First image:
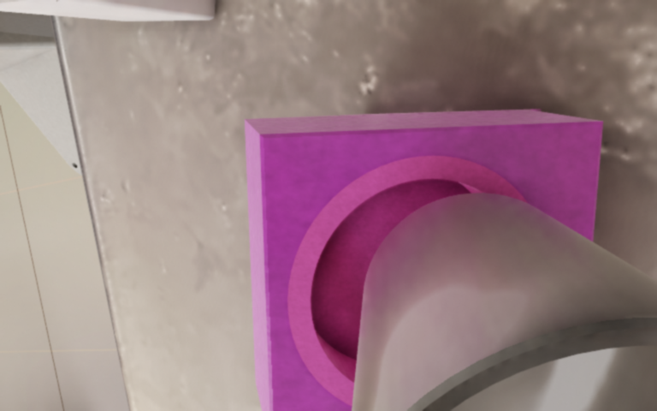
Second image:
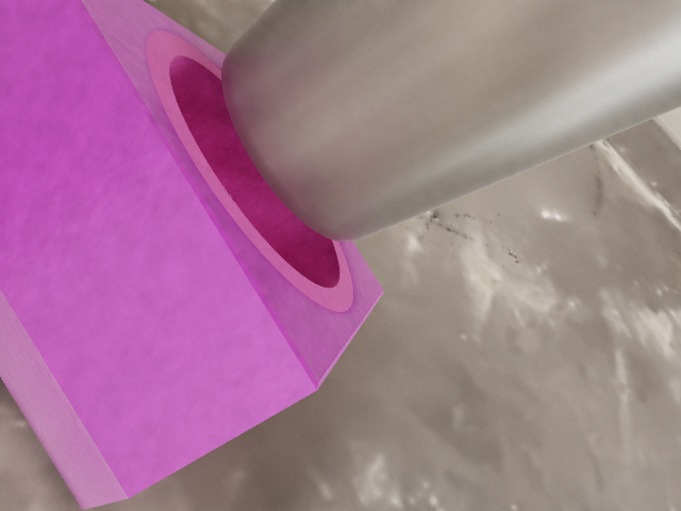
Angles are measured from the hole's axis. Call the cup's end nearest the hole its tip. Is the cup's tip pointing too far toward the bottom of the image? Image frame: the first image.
No
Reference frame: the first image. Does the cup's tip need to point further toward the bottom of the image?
Yes
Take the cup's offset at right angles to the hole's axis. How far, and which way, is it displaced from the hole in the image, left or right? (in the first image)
9.8 mm right
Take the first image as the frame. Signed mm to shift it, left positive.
9.8 mm
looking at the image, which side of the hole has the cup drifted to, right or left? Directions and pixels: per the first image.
right
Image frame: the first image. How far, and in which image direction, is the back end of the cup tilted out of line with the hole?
12° to the left
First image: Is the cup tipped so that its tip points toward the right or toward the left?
Its tip points toward the right.
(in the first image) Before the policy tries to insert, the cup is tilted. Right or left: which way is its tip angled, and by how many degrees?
Right, 12 degrees
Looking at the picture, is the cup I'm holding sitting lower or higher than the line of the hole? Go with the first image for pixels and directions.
higher
